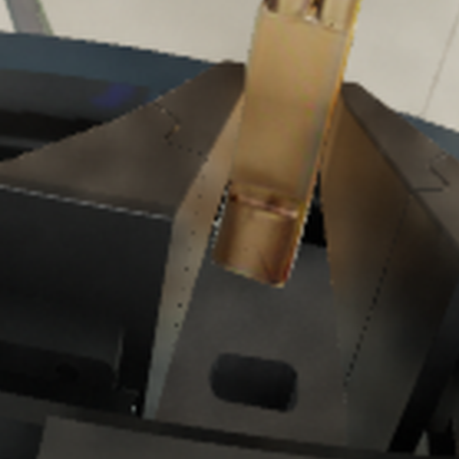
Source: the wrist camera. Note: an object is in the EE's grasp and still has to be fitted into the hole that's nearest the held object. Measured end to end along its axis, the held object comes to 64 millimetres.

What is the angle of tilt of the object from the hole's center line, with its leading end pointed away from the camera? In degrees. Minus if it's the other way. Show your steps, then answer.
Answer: Leading end at (252, 263)
50 mm back along its center line: (305, 35)
If it were straight, that would be at (309, 23)
The difference has a component of 11.2 px toward the camera
At about 2.59 px/mm, that's 11.2 / 2.59 = 4.3 mm
Its tail end leans asin(4.3 / 50) = 5° that way, so its leading end points away from the camera
Answer: +5
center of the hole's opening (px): (253, 381)
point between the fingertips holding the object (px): (294, 90)
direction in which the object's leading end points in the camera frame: [-0.22, 0.86, 0.46]
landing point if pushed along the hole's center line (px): (224, 380)
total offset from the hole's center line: 6.0 mm
